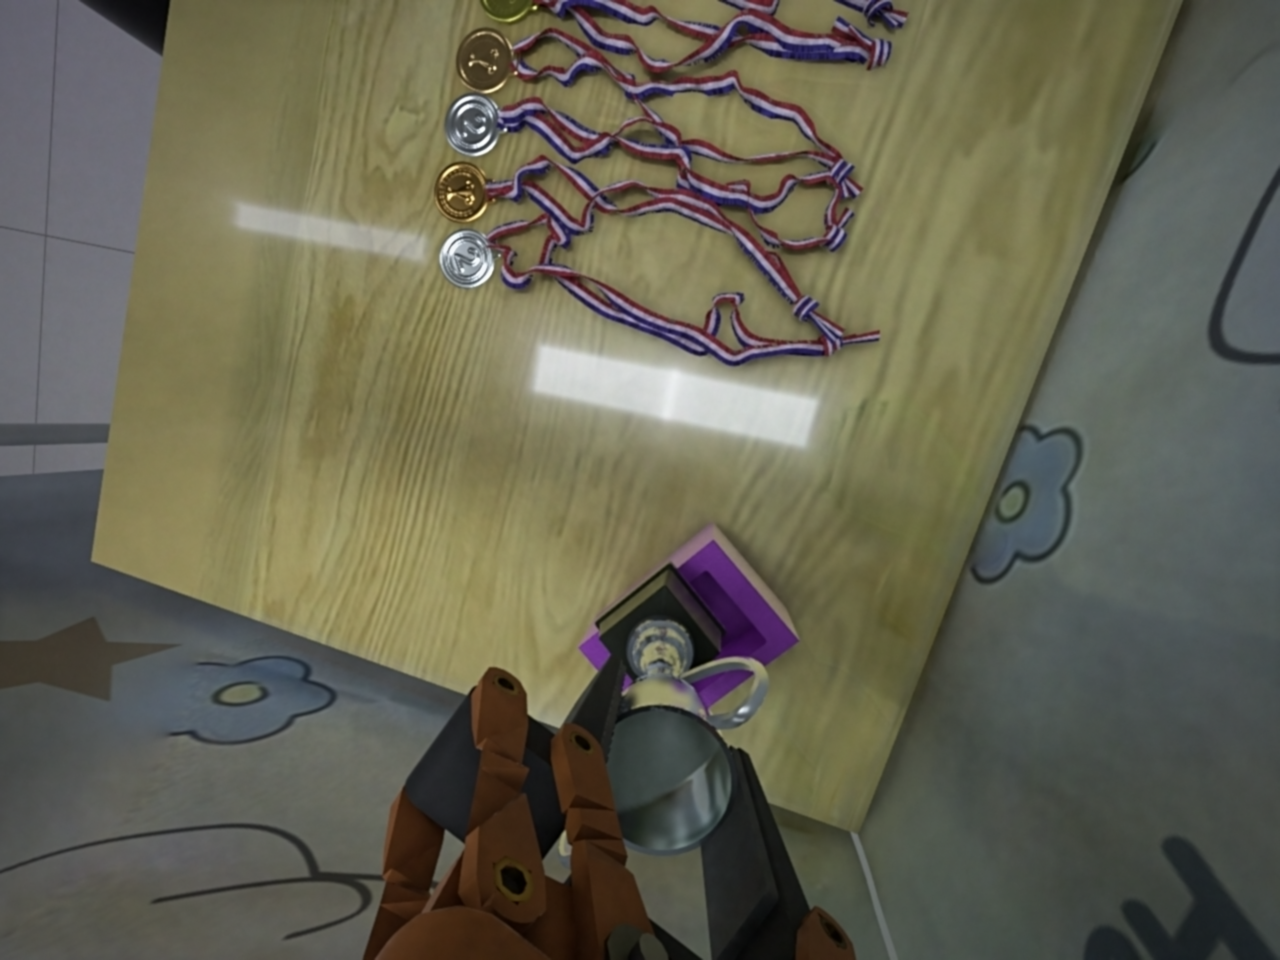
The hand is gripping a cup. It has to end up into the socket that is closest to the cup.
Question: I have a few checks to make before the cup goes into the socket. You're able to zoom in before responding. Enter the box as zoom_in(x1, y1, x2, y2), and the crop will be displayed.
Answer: zoom_in(470, 430, 970, 930)
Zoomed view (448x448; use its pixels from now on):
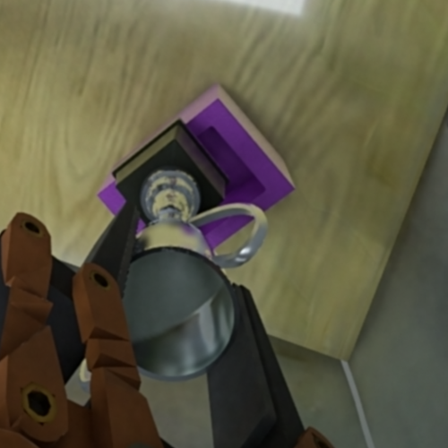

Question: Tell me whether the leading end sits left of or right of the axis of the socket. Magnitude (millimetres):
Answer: 21 mm left

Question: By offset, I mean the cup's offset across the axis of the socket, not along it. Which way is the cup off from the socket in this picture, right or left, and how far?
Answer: Left, 21 mm

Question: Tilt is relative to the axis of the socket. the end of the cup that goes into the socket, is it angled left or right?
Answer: left

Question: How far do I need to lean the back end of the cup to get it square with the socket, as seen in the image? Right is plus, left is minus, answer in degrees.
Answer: -3°

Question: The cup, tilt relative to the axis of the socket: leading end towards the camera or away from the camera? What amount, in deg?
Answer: 5° away

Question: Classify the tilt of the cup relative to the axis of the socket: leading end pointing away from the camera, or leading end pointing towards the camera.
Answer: away

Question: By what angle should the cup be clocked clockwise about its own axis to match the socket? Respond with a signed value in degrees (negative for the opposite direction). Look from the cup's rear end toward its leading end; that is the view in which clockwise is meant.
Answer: -1

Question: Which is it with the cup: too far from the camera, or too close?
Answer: Too close to the camera, 10 mm.
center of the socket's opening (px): (203, 184)
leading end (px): (170, 173)
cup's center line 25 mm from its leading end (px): (169, 187)
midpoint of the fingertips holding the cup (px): (171, 267)
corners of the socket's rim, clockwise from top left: (142, 179), (211, 124), (267, 189), (196, 242)
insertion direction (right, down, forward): [0.13, -0.10, 0.99]
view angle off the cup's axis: 17°
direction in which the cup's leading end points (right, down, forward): [0.06, -0.02, 1.00]
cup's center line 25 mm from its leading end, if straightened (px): (166, 191)
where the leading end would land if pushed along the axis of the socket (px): (172, 163)
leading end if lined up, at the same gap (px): (203, 195)
